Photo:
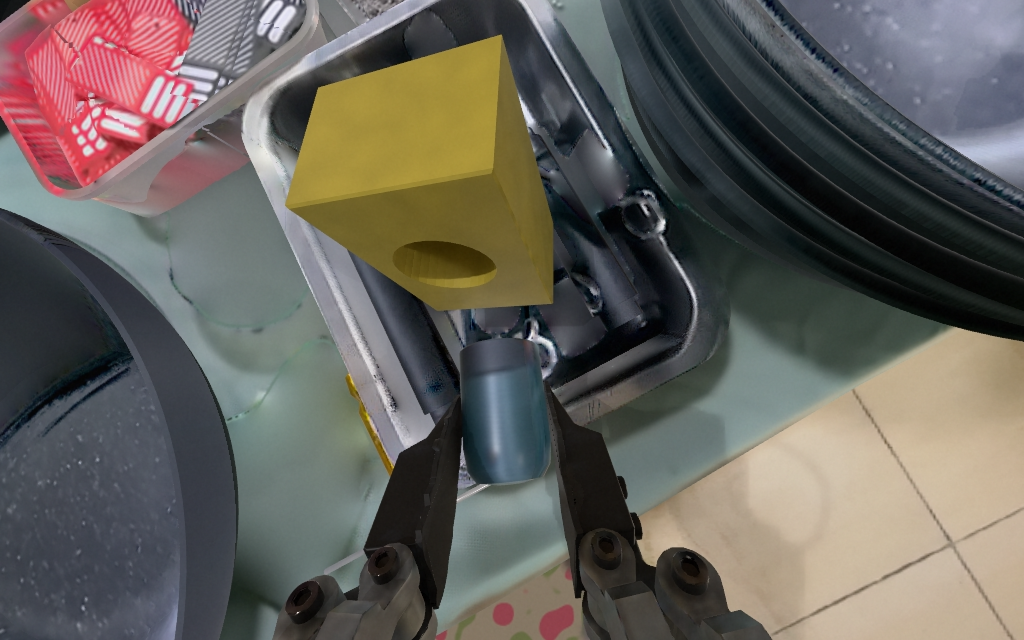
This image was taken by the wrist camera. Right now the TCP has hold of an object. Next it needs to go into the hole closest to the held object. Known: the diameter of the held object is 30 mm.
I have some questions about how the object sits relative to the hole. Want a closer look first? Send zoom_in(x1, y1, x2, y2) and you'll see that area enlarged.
zoom_in(240, 100, 680, 540)
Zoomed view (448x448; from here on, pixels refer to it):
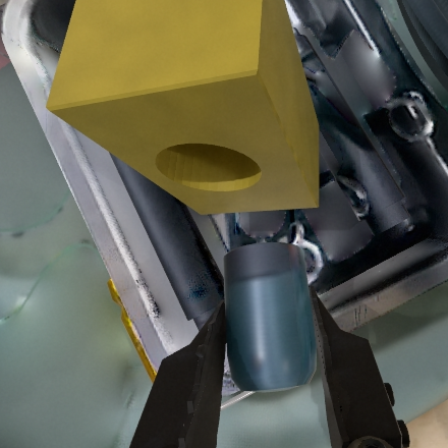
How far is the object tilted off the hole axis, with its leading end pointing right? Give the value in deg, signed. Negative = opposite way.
-7
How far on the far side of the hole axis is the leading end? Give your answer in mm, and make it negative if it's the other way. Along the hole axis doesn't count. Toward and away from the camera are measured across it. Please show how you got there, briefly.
Leading end at (263, 254), hole at (209, 170)
Gap along the axis ≈ 24.0 mm
Pushed straight in, it lands at (266, 195)
Its miss has a component of 19.2 px to the far side
Scale that way ≈ 1.11 px/mm
Offset = 19.2 / 1.11 = 17.3 mm
=> 17.3
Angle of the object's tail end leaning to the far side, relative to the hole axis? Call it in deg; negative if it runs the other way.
-5
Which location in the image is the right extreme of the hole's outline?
(261, 175)
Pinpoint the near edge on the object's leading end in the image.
(267, 241)
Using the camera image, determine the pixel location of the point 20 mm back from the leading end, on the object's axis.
(268, 309)
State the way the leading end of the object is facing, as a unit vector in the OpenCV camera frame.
[-0.10, -0.93, 0.36]
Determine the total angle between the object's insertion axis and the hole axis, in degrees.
9°
